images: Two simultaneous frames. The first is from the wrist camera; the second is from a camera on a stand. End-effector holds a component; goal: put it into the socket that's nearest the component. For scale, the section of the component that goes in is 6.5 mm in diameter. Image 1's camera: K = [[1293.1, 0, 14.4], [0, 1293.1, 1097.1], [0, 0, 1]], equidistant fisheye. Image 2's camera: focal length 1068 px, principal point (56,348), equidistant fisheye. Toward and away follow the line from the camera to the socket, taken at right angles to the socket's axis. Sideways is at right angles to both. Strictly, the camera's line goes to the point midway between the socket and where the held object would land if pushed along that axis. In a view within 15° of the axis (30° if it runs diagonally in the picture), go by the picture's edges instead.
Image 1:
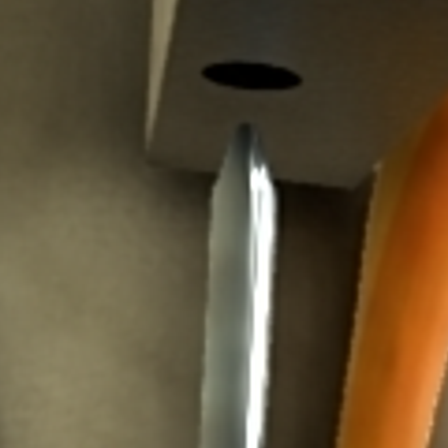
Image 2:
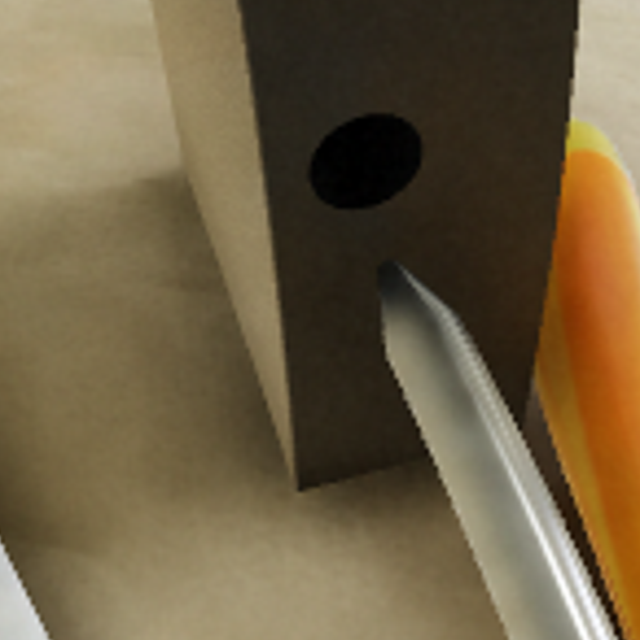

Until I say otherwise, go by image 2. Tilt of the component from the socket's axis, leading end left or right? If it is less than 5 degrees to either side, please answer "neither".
neither

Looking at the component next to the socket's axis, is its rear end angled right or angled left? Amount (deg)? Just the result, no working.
right, 1 degree

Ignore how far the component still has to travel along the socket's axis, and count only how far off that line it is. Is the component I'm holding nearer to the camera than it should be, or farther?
It's farther than it should be.

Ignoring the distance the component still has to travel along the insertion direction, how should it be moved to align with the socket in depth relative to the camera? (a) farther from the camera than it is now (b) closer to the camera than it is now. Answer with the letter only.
b
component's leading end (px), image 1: (247,125)
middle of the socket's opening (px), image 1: (251,76)
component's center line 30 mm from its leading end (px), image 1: (235,400)
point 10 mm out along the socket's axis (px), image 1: (246,170)
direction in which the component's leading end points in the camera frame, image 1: [0.03, -0.88, -0.47]
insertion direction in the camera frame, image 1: [0.05, -0.88, -0.47]
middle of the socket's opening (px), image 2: (366,163)
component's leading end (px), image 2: (388,268)
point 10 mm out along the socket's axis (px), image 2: (413,248)
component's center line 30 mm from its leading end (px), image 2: (538,579)
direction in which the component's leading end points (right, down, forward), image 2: [-0.15, -0.72, 0.67]
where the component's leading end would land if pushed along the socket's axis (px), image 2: (378,248)
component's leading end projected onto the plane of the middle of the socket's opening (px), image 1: (248,103)
